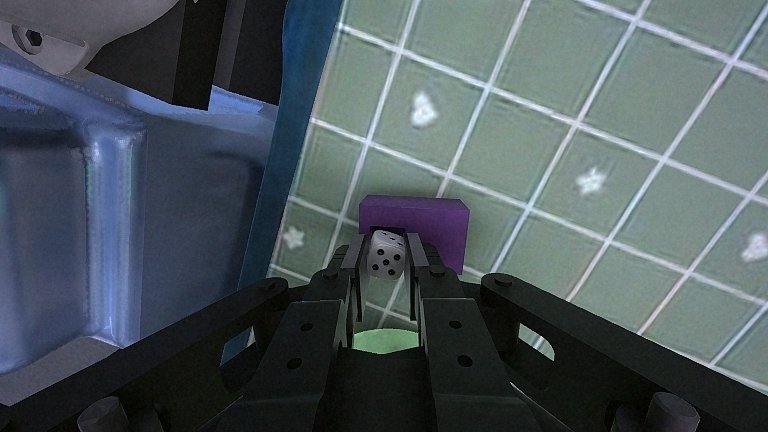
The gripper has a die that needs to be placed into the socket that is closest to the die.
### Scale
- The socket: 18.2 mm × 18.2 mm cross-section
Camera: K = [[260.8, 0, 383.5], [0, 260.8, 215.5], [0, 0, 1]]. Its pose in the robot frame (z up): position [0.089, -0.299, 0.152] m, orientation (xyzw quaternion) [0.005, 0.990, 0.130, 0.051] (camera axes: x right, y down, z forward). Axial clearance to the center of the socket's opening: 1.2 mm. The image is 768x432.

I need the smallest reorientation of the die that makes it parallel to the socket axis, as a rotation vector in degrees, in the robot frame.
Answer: [0, 5, 0]
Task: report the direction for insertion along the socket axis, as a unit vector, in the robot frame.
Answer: [0.00, 0.00, -1.00]
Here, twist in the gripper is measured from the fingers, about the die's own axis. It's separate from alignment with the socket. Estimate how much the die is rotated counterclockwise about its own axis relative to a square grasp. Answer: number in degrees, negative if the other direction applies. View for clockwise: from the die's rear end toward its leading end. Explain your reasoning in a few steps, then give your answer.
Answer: Across its leading end, its midline runs from (370, 242) to (402, 252)
Square in the fingers, that would run from (369, 248) to (403, 247)
So it's rolled about 20° clockwise
So: -20
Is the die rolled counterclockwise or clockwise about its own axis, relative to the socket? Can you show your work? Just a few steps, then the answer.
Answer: Across its leading end, its midline runs from (370, 242) to (402, 252)
Matched to the socket, that would run from (369, 247) to (403, 248)
So it's rolled about 16° clockwise
So: Clockwise
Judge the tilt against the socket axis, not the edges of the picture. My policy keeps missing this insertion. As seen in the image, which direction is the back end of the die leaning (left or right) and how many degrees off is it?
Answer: Right, 5 degrees
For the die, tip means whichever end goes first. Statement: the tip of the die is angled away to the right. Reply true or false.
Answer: false
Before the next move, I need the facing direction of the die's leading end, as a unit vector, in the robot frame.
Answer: [0.09, -0.01, -1.00]
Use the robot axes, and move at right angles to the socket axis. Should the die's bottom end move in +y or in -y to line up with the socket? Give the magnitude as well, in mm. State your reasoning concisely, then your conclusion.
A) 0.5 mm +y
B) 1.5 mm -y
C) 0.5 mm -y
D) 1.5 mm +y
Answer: Move right ≈ -0.3 mm, along [-0.97, 0.24, 0.00]
Move away from the camera ≈ -1.5 mm, along [0.24, 0.97, 0.00]
y: -0.3 × 0.24 + -1.5 × 0.97 = -1.5 mm
So: B
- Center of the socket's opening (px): (386, 243)
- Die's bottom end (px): (386, 247)
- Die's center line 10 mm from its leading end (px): (386, 255)
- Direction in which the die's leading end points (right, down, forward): [0.01, -0.26, 0.96]
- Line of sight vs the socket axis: 22°
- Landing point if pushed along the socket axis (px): (386, 246)
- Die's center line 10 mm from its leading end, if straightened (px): (384, 255)
